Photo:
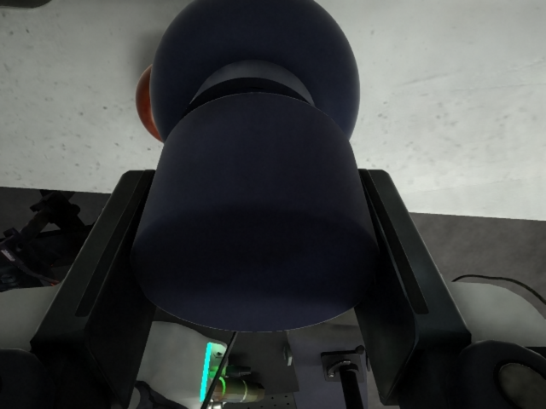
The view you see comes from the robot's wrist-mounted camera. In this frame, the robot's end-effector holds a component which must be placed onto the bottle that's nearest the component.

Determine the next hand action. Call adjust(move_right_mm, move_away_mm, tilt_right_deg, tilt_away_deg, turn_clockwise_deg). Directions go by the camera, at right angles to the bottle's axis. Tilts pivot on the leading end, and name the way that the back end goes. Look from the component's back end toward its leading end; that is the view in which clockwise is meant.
adjust(-1.9, -1.6, -1, -16, 0)
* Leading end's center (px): (258, 175)
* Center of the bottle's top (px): (251, 156)
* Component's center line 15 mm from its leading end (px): (257, 228)
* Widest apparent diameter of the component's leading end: 192 px
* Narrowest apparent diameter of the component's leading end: 143 px
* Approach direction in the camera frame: [-0.02, -0.52, 0.85]
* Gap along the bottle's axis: 7 mm
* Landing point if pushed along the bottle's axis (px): (259, 163)
